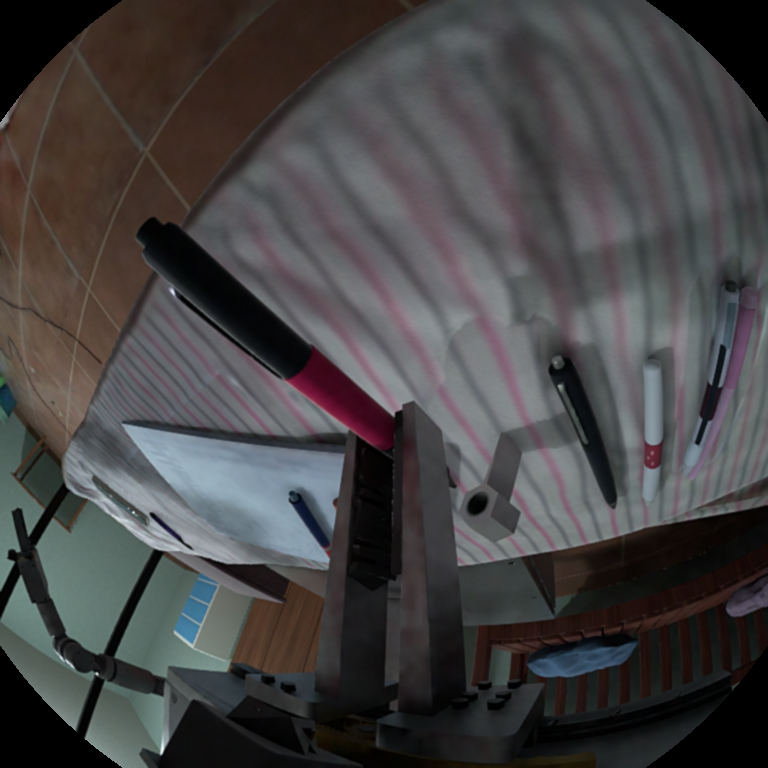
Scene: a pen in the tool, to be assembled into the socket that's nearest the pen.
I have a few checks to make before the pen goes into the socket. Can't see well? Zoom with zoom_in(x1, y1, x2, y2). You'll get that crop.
zoom_in(410, 450, 510, 550)
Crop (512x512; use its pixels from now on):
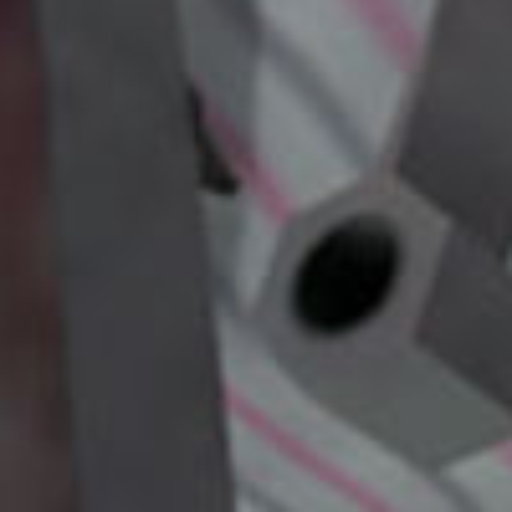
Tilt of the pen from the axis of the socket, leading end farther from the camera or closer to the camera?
farther
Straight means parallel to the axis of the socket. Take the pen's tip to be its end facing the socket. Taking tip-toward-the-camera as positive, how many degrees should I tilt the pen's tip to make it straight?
20.6 degrees
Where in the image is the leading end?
(229, 186)
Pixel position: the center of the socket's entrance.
(345, 276)
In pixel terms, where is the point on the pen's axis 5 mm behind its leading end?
(206, 168)
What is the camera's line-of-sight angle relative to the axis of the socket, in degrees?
44.8°
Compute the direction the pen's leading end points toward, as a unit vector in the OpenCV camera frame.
[0.56, 0.54, 0.63]
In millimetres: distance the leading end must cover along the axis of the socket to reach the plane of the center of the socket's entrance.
17.6 mm
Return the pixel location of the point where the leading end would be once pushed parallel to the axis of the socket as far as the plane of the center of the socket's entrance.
(345, 273)
